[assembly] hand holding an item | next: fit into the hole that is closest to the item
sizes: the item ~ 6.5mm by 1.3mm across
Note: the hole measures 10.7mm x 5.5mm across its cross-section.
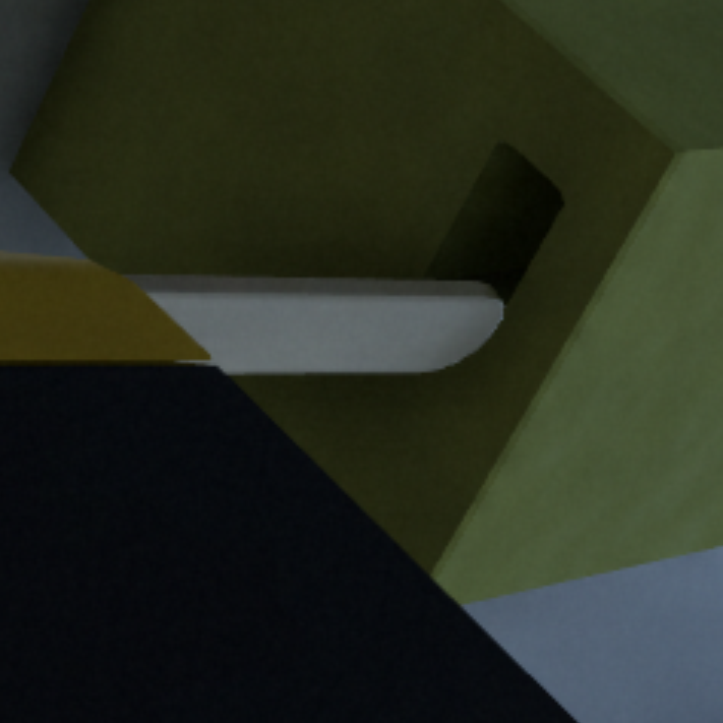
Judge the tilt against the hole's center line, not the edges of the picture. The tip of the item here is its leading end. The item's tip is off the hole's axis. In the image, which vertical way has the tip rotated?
Down
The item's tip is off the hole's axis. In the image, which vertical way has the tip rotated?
Down
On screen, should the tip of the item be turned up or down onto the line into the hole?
up
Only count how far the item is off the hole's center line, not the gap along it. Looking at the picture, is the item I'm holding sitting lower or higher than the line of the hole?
lower
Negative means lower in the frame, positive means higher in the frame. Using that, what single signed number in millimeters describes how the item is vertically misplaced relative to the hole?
-4.5 mm
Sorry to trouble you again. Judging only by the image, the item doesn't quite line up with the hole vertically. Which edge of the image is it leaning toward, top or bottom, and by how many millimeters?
Bottom, 4.5 mm
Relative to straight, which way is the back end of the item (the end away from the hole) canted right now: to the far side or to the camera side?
Far side
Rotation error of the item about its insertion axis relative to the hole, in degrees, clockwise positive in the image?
+10
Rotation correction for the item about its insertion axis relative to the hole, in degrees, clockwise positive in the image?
-10
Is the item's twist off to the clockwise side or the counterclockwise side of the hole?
clockwise
